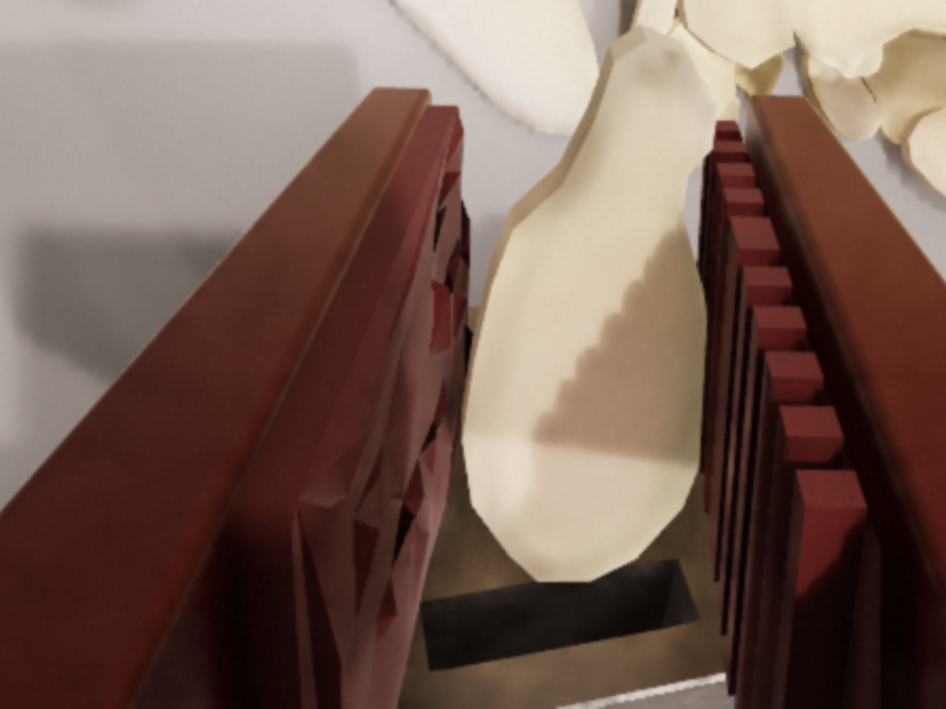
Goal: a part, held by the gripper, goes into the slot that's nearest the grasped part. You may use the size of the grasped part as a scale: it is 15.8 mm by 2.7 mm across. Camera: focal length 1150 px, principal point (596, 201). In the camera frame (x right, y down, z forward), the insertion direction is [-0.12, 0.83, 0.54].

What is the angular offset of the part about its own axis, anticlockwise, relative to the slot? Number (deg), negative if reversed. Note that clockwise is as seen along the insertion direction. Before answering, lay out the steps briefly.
Across its leading end, its midline runs from (510, 570) to (623, 569)
Matched to the slot, that would run from (511, 574) to (622, 566)
So it's rolled about 5° clockwise
=> -5
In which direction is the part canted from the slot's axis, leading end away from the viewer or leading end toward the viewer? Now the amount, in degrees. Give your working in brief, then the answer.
If it were straight, the part would be seen about 39° from end-on
It's seen about 58° from end-on
Its back end leans 58 - 39 = 19° away from the viewer, so its leading end points toward the viewer
=> 19 degrees toward
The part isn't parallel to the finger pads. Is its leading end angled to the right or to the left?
left
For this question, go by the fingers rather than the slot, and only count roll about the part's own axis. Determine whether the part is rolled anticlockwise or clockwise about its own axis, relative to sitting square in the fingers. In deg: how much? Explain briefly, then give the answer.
Across its leading end, its midline runs from (510, 570) to (623, 569)
Square in the fingers, that would run from (509, 562) to (625, 577)
So it's rolled about 14° anticlockwise
=> 14 degrees anticlockwise
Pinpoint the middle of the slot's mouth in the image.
(561, 611)
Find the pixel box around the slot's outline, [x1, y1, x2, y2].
[415, 556, 704, 674]
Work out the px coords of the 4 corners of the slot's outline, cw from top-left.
(415, 601), (676, 556), (704, 620), (429, 674)
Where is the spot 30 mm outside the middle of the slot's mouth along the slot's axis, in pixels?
(618, 246)
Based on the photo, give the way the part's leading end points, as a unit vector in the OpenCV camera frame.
[-0.15, 0.96, 0.25]
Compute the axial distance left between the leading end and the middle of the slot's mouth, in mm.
4.2
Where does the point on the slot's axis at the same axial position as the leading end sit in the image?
(567, 570)
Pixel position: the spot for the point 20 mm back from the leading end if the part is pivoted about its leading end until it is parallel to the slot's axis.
(605, 331)
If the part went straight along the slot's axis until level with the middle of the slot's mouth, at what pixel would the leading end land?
(561, 611)
